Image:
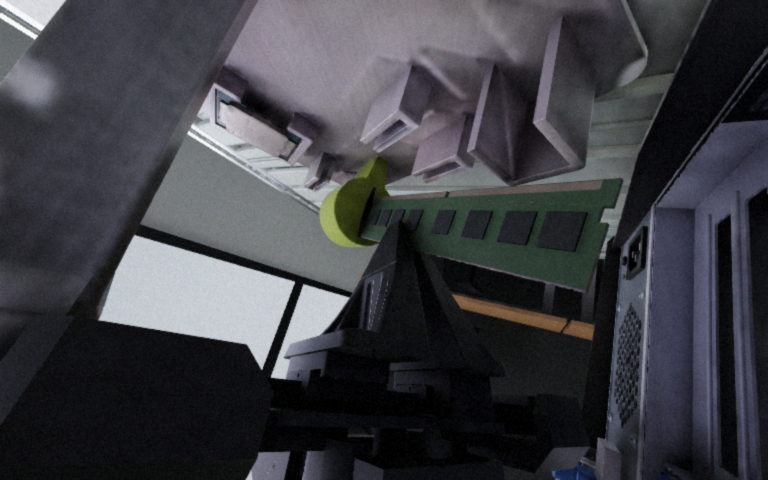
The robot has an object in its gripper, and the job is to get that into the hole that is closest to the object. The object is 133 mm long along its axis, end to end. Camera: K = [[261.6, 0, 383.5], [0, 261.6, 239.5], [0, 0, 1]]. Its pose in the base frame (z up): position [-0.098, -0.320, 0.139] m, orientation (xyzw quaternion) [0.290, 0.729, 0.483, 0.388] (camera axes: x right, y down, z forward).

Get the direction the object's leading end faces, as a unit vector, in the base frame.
[0.99, 0.00, -0.17]
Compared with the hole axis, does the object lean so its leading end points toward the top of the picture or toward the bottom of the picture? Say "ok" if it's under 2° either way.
up
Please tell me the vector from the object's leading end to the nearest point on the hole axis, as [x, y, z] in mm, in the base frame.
[0.0, -0.9, -4.6]
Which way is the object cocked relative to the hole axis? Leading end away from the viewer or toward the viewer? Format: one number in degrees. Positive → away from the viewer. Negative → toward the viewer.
5.8
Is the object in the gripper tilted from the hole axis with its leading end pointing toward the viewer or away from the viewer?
away
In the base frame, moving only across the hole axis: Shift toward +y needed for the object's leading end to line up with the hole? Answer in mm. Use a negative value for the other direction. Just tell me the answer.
-0.9
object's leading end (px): [369, 217]
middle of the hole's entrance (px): [366, 211]
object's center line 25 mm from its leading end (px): [387, 218]
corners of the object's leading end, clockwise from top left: [376, 196], [378, 197], [362, 237], [360, 236]
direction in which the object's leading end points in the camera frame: [-0.48, -0.11, 0.87]
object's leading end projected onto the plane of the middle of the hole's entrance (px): [365, 218]
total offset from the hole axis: 4.7 mm
